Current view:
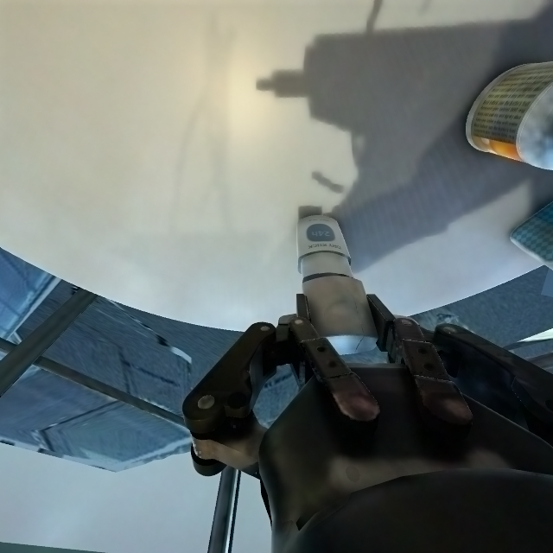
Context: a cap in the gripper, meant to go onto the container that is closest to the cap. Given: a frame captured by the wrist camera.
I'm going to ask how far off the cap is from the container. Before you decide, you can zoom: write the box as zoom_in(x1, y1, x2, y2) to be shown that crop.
zoom_in(270, 240, 390, 360)
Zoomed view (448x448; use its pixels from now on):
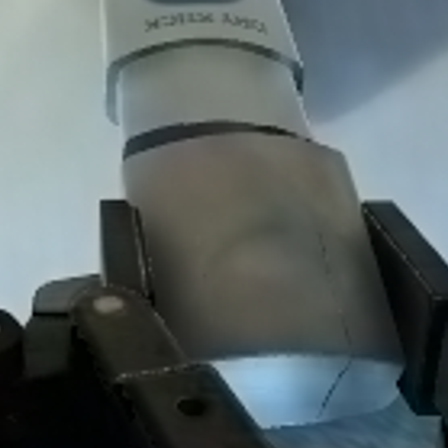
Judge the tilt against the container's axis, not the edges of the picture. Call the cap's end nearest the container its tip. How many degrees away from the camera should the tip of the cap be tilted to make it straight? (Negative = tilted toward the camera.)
11°
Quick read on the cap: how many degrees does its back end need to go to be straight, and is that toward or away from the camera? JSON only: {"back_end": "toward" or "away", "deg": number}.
{"back_end": "toward", "deg": 11}
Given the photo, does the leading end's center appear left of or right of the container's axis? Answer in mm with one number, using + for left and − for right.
-1.8
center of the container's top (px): (217, 169)
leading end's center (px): (228, 181)
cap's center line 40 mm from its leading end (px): (262, 364)
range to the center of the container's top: 18.2 cm
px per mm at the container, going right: 4.9
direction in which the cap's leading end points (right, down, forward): [0.01, -0.75, 0.66]
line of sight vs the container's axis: 41 deg
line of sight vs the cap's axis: 53 deg
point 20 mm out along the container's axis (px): (230, 238)
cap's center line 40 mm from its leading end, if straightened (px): (260, 339)
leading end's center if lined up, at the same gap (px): (219, 182)
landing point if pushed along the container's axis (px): (225, 168)
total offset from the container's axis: 1.8 mm
